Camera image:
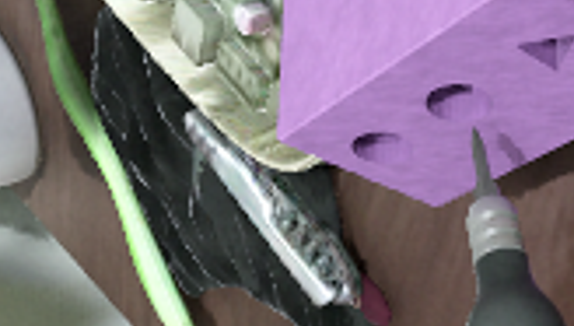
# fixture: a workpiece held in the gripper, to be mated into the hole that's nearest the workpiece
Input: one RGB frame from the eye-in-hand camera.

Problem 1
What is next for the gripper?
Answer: Tilt the workpiece's back end 9° left and 10° away from the camera, pivoting on its leading end. Shift the workpiece 2.4 mm left. Then push it straight in.
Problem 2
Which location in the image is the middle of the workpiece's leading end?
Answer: (474, 128)
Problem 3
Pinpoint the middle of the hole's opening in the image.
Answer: (459, 103)
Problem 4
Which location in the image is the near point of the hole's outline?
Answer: (459, 84)
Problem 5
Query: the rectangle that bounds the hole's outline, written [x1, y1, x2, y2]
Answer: [425, 84, 493, 121]
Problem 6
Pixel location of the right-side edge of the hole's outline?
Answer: (493, 104)
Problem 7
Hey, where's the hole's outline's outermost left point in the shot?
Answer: (425, 103)
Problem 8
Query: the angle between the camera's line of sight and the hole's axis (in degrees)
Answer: 58°
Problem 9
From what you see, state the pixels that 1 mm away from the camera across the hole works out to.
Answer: 3.5
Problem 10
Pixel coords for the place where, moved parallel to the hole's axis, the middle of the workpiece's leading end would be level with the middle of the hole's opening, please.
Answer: (474, 101)
